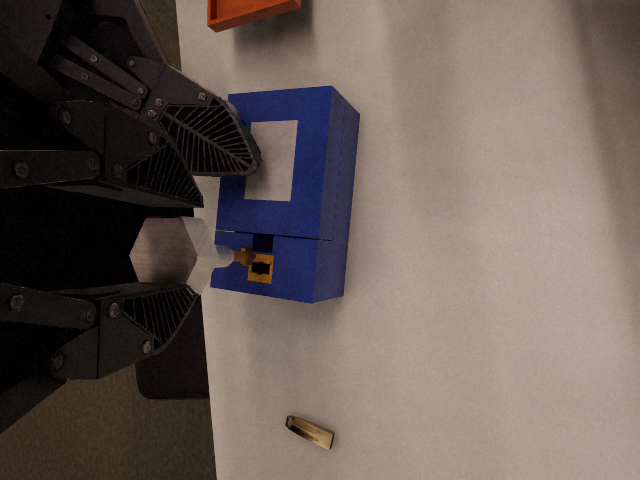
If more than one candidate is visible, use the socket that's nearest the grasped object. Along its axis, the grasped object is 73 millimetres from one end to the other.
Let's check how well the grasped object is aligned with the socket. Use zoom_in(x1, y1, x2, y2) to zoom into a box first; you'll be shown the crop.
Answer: zoom_in(210, 200, 310, 300)
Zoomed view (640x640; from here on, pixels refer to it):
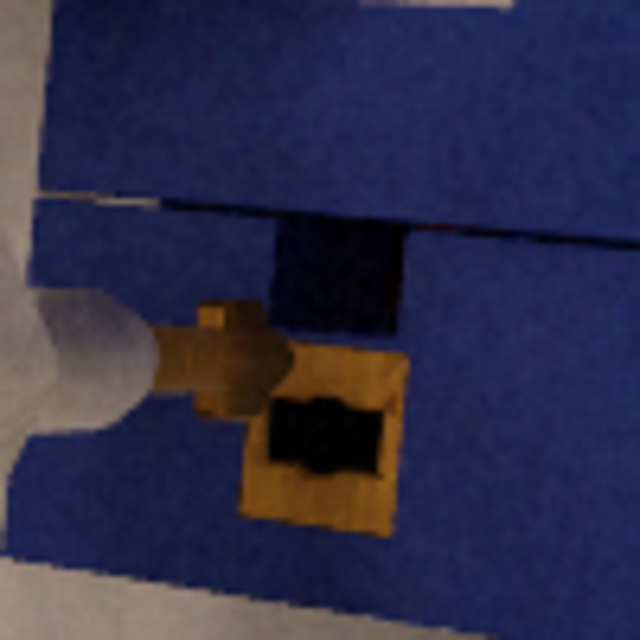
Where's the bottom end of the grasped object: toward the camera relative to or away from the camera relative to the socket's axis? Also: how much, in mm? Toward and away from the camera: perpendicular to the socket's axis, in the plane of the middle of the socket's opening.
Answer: Toward, 1.6 mm
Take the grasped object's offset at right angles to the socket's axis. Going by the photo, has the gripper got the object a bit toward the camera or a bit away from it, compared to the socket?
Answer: A bit toward the camera, 1.6 mm.
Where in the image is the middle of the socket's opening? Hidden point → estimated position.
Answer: [321, 435]
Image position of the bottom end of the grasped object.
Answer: [282, 358]
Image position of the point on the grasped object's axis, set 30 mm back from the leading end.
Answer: [80, 359]
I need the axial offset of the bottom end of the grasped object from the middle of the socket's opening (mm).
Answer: 9.3 mm
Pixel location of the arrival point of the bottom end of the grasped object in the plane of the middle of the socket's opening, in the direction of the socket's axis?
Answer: [335, 359]
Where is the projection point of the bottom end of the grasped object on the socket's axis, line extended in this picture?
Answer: [268, 437]
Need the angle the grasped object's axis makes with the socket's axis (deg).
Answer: 1°
